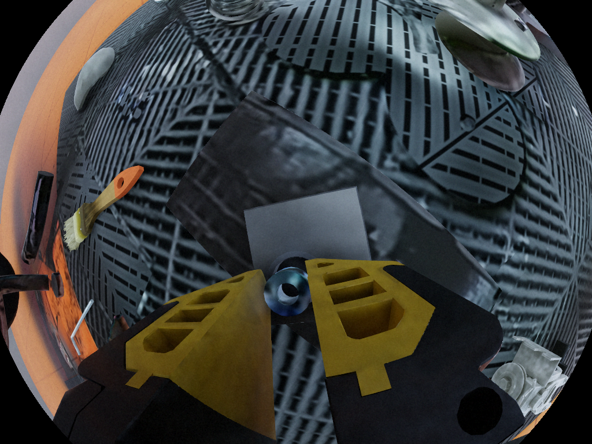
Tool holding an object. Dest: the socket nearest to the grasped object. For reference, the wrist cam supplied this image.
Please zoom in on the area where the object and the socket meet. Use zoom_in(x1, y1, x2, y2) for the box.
zoom_in(220, 220, 330, 330)
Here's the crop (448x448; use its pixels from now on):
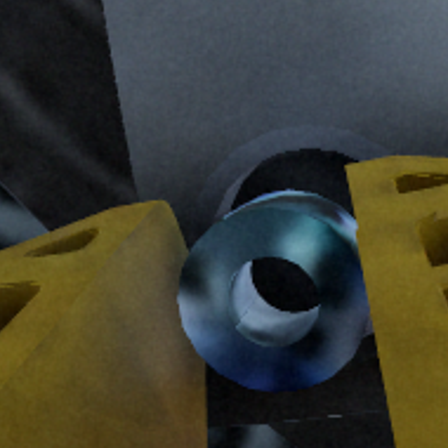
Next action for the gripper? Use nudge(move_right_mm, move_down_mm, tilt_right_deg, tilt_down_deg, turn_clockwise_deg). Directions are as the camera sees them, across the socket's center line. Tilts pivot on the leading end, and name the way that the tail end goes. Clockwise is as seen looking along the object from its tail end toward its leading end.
nudge(1.2, -1.3, -2, 1, 0)
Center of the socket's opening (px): [311, 251]
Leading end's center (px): [293, 271]
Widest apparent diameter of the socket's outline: 206 px
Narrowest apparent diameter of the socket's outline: 196 px
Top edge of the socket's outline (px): [311, 147]
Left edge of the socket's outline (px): [210, 246]
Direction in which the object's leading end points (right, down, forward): [0.13, 0.07, 0.99]
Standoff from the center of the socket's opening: 4.7 mm
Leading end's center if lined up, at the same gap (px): [304, 260]
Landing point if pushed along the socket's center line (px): [300, 261]
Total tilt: 2.1°
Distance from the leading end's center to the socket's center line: 1.8 mm
